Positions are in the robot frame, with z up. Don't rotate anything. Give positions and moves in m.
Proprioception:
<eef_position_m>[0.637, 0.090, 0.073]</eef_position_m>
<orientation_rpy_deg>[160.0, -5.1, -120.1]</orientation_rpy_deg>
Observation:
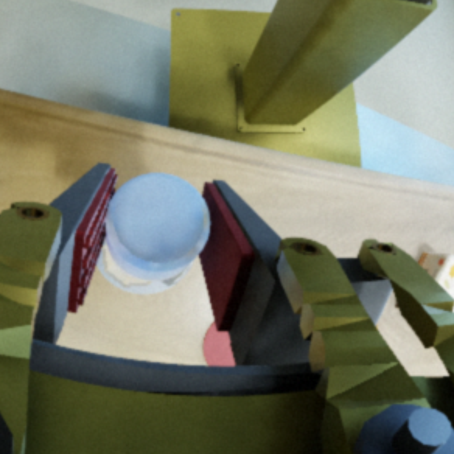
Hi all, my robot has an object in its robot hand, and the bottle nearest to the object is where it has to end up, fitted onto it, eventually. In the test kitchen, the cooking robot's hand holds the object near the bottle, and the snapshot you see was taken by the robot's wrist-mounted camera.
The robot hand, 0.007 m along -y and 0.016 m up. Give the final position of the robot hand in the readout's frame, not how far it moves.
[0.637, 0.083, 0.089]
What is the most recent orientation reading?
[160.0, -5.1, -120.1]
